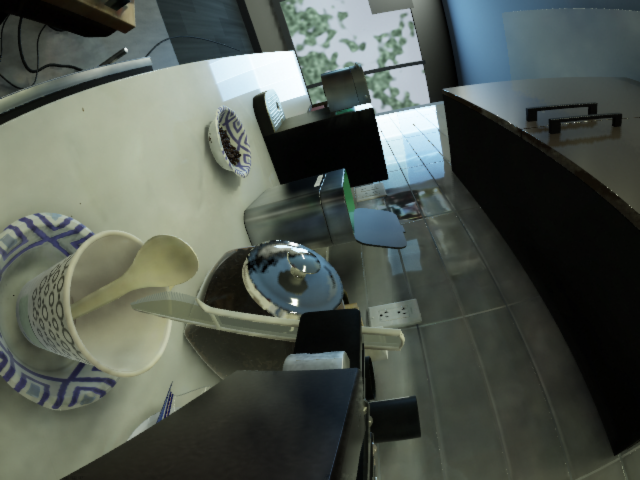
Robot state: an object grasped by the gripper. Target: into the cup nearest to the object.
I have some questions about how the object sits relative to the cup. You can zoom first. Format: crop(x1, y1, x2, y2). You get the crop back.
crop(0, 160, 260, 420)
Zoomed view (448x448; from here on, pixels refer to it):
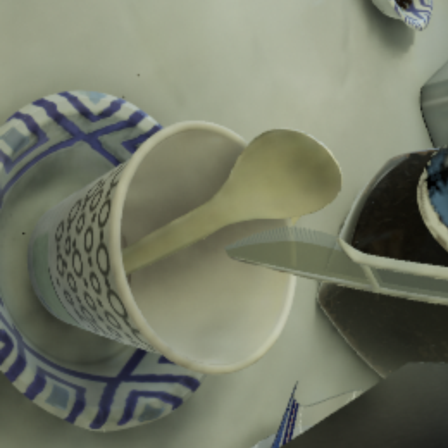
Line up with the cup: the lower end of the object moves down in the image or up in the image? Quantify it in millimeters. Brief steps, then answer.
Leading end at (225, 251), cup at (218, 246)
Gap along the axis ≈ 3.2 mm
Pushed straight in, it lands at (219, 252)
Its miss has a component of 5.6 px down in the image
Scale that way ≈ 2.91 px/mm
Offset = 5.6 / 2.91 = 1.9 mm
=> 1.9 mm up
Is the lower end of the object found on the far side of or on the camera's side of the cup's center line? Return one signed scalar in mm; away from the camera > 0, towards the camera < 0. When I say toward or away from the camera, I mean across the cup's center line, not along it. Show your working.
Leading end at (225, 251), cup at (218, 246)
Gap along the axis ≈ 3.2 mm
Pushed straight in, it lands at (219, 252)
Its miss has a component of 0.4 px away from the camera
Scale that way ≈ 2.03 px/mm
Offset = 0.4 / 2.03 = 0.2 mm
=> 0.2
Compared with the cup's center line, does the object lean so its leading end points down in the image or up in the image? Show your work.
Leading end at (225, 251)
50 mm back along its center line: (325, 274)
If it were straight, that would be at (337, 235)
The difference has a component of 35.7 px down in the image
At about 3.47 px/mm, that's 35.7 / 3.47 = 10.3 mm
Its tail end leans asin(10.3 / 50) = 12° that way, so its leading end points up in the image
=> up
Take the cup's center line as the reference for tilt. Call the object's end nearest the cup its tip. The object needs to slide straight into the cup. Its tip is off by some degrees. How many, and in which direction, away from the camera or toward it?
8 degrees, away from the camera.
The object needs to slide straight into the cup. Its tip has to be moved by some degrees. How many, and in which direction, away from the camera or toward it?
8 degrees, toward the camera.
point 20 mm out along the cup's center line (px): (257, 241)
